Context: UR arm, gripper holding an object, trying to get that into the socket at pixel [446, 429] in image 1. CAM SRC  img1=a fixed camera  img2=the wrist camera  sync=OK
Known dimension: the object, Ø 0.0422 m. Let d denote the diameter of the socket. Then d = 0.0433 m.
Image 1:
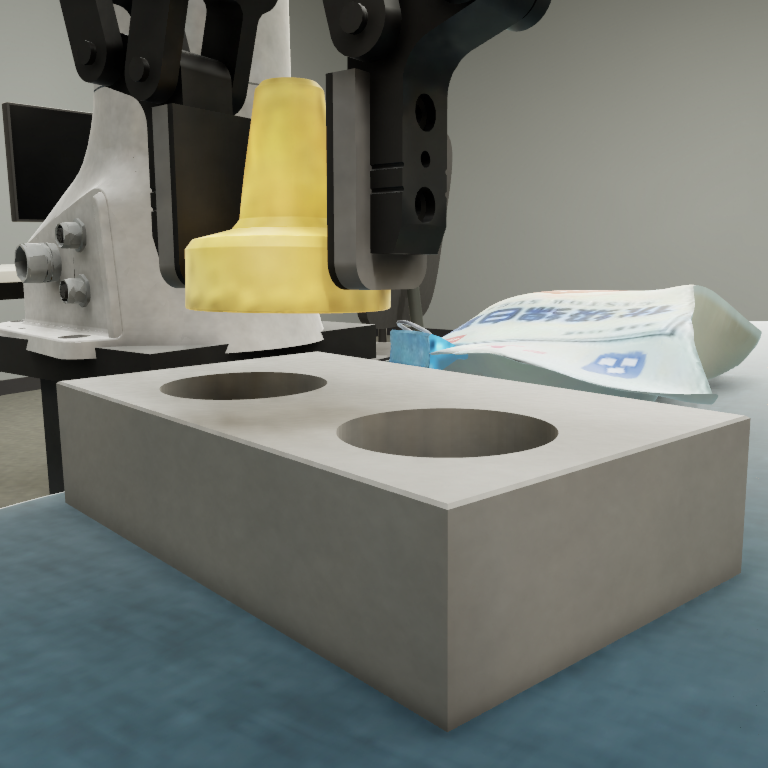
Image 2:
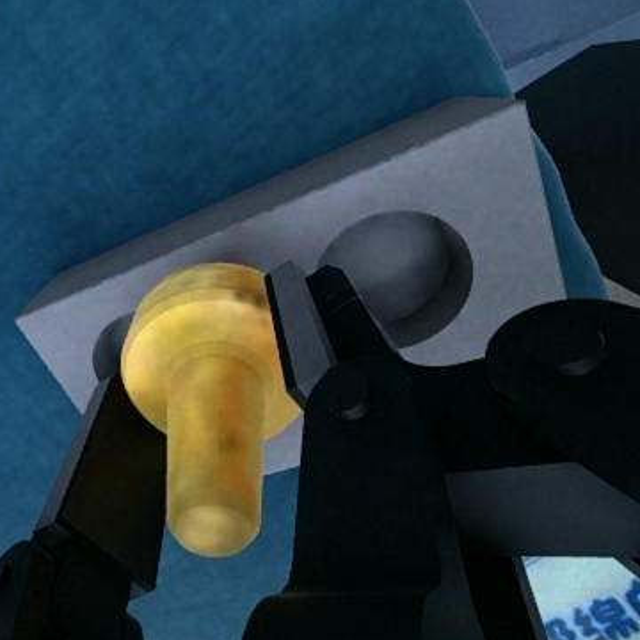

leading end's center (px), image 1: [289, 310]
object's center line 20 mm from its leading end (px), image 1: [286, 211]
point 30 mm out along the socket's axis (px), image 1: [446, 275]
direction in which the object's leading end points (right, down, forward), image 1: [0.01, 0.99, 0.15]
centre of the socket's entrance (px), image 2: [159, 368]
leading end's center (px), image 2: [219, 339]
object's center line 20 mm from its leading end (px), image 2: [215, 398]
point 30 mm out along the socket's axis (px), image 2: [136, 444]
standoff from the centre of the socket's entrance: 22.7 mm
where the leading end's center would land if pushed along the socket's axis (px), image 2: [223, 295]
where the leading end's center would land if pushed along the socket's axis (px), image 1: [292, 418]
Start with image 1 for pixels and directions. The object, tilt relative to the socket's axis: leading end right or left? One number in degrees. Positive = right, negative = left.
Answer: 0
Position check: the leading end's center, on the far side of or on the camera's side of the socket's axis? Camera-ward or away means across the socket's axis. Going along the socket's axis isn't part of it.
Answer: far side
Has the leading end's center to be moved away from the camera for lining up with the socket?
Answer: no
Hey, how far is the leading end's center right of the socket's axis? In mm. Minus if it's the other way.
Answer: -31.2
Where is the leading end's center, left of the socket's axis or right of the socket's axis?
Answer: left
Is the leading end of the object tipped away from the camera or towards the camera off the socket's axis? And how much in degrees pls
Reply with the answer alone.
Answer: 1° towards
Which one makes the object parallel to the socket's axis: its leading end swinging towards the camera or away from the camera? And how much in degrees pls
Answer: 1° away
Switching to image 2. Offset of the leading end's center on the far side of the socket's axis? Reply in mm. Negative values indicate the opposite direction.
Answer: -30.7
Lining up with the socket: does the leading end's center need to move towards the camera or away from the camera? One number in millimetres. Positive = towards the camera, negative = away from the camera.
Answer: -30.7
